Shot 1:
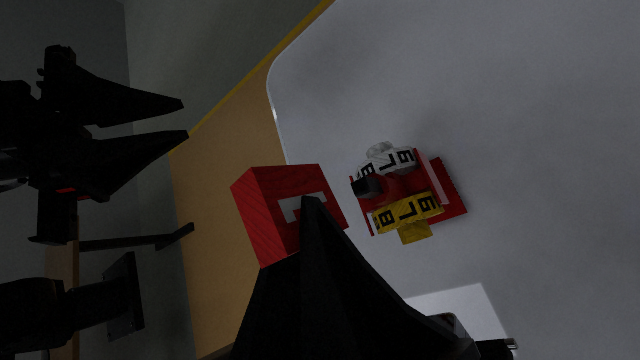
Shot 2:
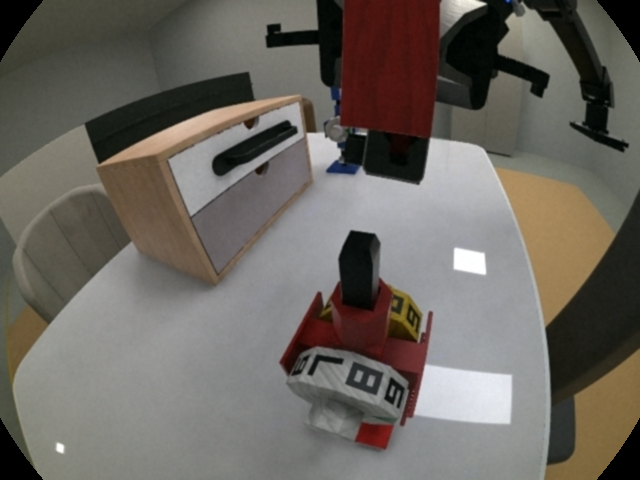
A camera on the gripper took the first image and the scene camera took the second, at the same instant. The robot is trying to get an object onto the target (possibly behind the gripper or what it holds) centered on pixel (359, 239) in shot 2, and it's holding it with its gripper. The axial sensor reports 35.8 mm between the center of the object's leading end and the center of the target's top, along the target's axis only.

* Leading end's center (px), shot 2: (391, 124)
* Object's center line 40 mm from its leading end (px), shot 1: (269, 214)
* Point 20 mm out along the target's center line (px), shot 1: (343, 184)
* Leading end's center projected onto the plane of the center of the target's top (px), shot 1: (351, 201)
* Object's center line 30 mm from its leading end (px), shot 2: (397, 21)
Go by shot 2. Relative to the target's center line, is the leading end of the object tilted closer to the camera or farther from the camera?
Closer
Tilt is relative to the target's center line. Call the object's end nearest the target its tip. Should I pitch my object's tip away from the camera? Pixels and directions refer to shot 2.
Yes.
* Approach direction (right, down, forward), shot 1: [0.57, 0.08, 0.81]
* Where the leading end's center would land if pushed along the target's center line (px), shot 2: (389, 228)
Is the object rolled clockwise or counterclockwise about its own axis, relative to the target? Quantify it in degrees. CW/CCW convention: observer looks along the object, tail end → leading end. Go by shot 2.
Counterclockwise, 8°
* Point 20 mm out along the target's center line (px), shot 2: (356, 183)
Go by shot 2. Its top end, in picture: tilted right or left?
right
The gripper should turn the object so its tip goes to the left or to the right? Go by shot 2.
So the tip goes to the right.
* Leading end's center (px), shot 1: (322, 201)
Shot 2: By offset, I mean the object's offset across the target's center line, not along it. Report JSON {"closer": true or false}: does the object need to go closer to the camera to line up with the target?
{"closer": true}
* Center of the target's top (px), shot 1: (357, 186)
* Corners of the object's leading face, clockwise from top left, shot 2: (339, 126), (369, 116), (422, 124), (430, 138)
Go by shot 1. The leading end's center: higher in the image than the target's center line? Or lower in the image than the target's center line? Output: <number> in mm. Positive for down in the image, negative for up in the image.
11.1
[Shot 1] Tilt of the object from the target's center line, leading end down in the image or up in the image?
Up
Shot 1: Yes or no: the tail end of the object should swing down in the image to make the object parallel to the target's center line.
No
